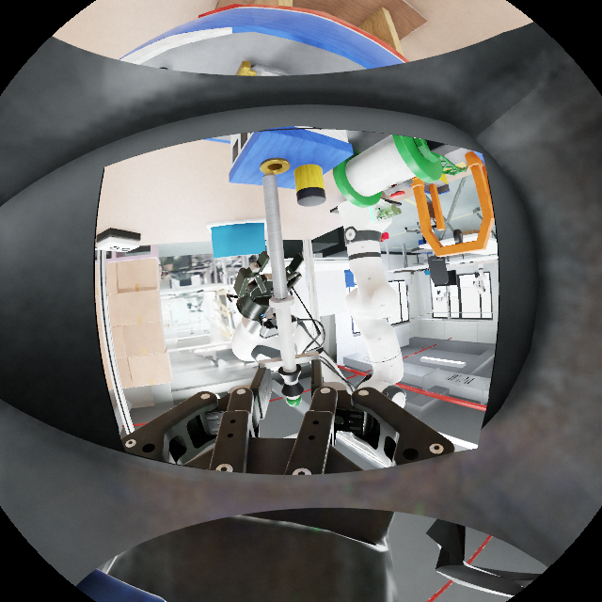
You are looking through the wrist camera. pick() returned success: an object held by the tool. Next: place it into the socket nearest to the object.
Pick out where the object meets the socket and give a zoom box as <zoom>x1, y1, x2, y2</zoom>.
<zoom>220, 130, 320, 230</zoom>
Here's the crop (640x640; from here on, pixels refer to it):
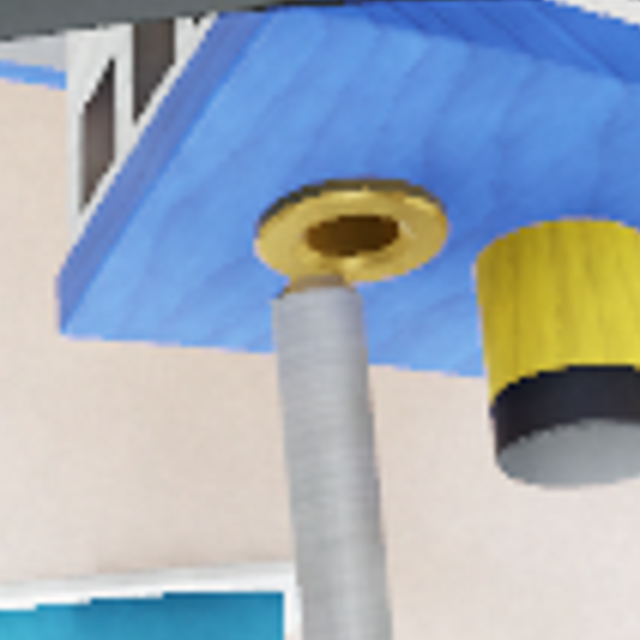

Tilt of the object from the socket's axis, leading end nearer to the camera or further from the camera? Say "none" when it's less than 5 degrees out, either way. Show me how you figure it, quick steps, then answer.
If it were straight, the object would be seen about 62° from end-on
It's seen about 78° from end-on
Its rear end leans 78 - 62 = 16° further from the camera, so its leading end points nearer to the camera
=> Nearer
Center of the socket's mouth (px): [352, 243]
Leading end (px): [315, 280]
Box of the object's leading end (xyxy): [272, 270, 357, 289]
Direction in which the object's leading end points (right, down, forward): [-0.08, -0.95, -0.30]
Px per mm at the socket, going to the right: 11.5
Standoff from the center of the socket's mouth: 3.4 mm
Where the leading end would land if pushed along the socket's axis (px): [312, 247]
